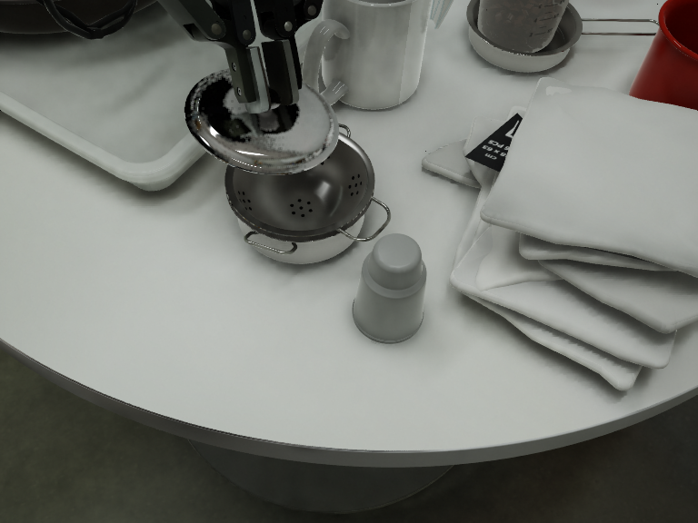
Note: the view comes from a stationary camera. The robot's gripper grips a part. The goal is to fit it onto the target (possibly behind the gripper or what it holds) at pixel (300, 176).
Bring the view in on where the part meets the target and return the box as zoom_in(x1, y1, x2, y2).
zoom_in(110, 0, 440, 330)
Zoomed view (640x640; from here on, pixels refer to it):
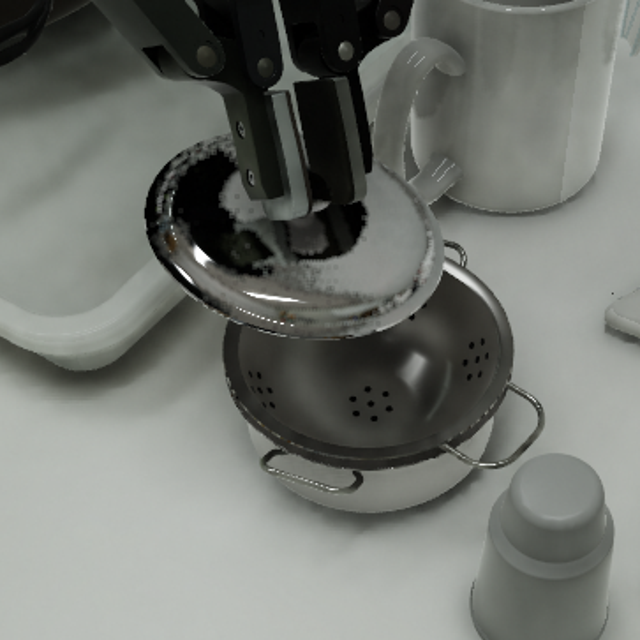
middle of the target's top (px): (369, 342)
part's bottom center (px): (297, 230)
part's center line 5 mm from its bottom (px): (300, 218)
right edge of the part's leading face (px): (443, 247)
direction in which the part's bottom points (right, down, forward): [-0.24, 0.60, 0.77]
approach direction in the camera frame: [-0.04, 0.57, 0.82]
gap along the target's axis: 41.8 mm
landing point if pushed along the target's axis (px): (305, 318)
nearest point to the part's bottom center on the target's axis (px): (366, 255)
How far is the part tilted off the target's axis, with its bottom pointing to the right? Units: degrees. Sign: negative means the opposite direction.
-11.8
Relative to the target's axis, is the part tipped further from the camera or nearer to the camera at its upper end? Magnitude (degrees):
further, 1.8°
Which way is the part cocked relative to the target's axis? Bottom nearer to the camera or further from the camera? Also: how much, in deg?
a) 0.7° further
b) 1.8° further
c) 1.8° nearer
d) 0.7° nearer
c
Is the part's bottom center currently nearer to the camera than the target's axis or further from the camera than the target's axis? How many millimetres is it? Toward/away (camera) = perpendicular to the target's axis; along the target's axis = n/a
further, 12.5 mm
